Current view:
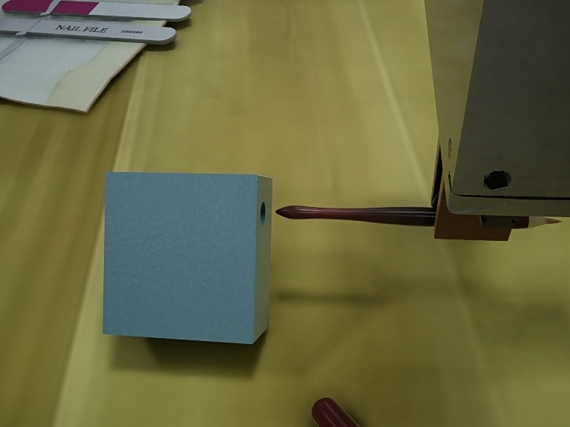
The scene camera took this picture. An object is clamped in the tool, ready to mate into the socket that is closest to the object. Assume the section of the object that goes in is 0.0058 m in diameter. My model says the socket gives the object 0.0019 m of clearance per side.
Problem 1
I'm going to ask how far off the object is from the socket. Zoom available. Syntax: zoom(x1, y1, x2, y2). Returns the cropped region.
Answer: zoom(240, 160, 360, 280)
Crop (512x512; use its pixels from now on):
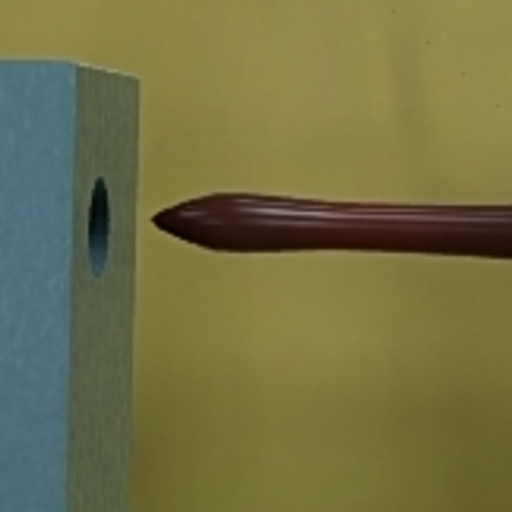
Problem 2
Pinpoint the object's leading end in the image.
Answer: [149, 219]
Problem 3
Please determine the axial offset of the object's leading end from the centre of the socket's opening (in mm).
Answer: 4.3 mm
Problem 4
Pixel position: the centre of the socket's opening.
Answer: [99, 227]
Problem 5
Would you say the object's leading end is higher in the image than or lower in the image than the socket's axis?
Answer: higher
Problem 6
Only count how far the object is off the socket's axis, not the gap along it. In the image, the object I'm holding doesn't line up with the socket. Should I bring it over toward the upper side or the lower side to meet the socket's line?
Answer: lower
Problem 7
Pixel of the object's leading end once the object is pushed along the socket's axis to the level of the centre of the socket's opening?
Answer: [105, 218]
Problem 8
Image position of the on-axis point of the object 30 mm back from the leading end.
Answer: [466, 230]
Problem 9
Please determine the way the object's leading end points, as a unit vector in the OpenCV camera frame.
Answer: [-0.99, -0.03, 0.13]
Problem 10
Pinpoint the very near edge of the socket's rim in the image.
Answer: [88, 227]
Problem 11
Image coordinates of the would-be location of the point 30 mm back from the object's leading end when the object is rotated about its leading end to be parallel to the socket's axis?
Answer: [466, 228]
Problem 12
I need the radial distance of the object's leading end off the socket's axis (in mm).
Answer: 3.2 mm
